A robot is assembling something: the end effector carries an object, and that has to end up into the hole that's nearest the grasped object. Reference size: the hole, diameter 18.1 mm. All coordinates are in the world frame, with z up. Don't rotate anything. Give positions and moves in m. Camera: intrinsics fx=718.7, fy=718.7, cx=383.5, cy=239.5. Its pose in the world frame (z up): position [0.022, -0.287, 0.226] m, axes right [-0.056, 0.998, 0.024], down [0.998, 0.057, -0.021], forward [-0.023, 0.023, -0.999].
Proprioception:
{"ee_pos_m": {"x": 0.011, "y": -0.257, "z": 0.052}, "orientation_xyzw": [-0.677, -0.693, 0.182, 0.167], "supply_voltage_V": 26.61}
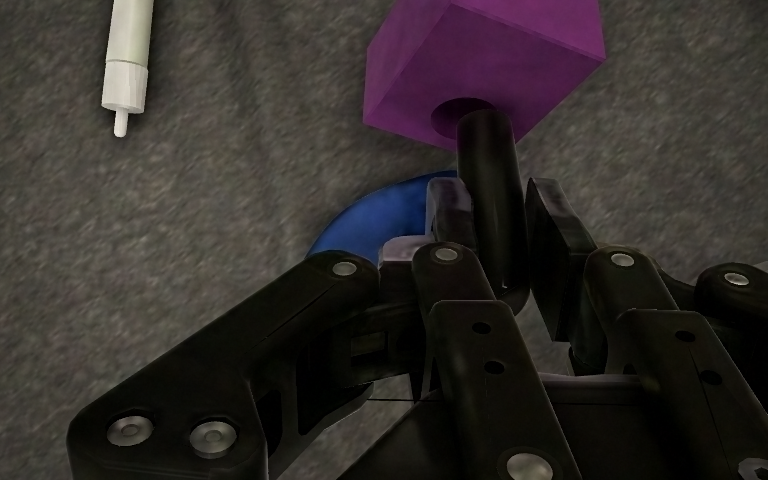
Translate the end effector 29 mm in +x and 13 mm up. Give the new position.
{"x": 0.040, "y": -0.257, "z": 0.065}
